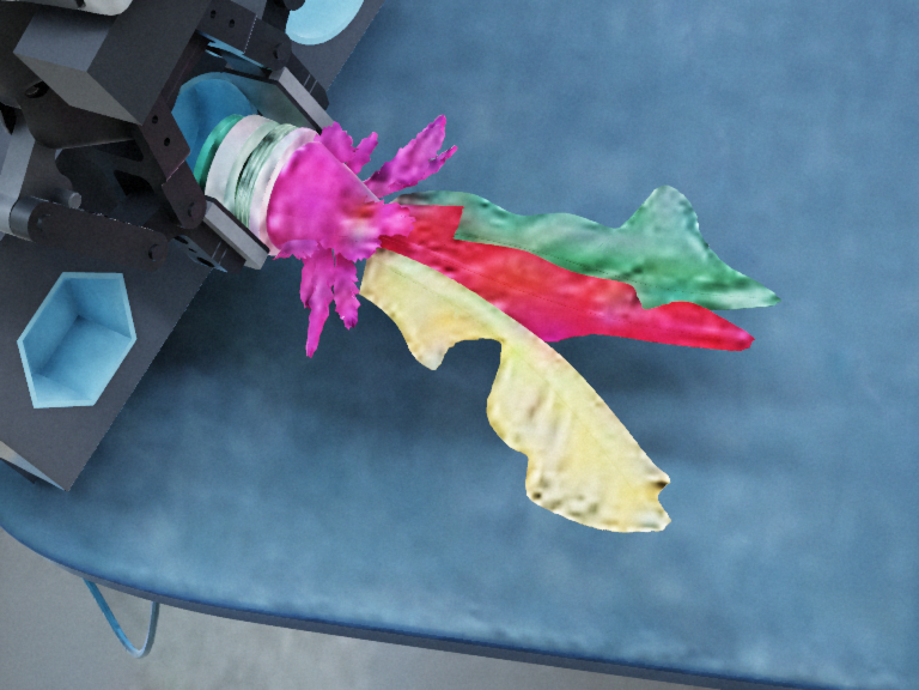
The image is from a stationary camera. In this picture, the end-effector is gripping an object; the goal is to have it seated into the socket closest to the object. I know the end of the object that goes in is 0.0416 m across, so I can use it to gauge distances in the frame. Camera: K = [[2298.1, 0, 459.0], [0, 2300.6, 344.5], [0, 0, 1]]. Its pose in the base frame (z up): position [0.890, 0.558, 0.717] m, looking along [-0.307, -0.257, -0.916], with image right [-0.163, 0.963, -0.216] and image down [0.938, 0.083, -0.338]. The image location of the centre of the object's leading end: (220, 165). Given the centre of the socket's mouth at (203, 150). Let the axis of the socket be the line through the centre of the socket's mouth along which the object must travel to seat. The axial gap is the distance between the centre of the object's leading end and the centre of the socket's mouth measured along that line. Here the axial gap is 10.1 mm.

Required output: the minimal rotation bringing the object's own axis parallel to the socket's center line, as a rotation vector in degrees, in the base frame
[15, -4, -4]
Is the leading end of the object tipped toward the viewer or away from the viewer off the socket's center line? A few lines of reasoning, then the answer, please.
If it were straight, the object would be seen about 48° from end-on
It's seen about 64° from end-on
Its tail end leans 64 - 48 = 16° away from the viewer, so its leading end points toward the viewer
Answer: toward
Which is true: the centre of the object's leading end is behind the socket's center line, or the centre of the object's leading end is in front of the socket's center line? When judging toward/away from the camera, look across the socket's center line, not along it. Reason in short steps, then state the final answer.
Leading end at (220, 165), socket at (203, 150)
Gap along the axis ≈ 10.1 mm
Pushed straight in, it lands at (198, 157)
Its miss has a component of 1.9 px toward the viewer
Scale that way ≈ 2.12 px/mm
Offset = 1.9 / 2.12 = 0.9 mm
Answer: in front
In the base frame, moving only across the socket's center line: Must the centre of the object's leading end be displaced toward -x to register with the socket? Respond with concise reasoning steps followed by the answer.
Move toward the bottom of the picture ≈ -2.7 mm, along [0.92, -0.27, -0.28]
Move away from the viewer ≈ 0.9 mm, along [-0.18, 0.33, -0.93]
x: -2.7 × 0.92 + 0.9 × -0.18 = -2.6 mm
Answer: yes
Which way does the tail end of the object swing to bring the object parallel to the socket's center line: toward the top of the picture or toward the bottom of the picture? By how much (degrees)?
0 degrees
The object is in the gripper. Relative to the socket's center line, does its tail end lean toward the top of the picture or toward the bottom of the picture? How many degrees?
0 degrees
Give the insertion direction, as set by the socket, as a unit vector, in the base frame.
[-0.34, -0.90, -0.26]
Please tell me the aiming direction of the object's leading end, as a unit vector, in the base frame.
[-0.29, -0.96, 0.01]
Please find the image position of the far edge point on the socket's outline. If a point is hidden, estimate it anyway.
(248, 167)
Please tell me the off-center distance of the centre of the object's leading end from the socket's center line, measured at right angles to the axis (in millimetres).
2.8
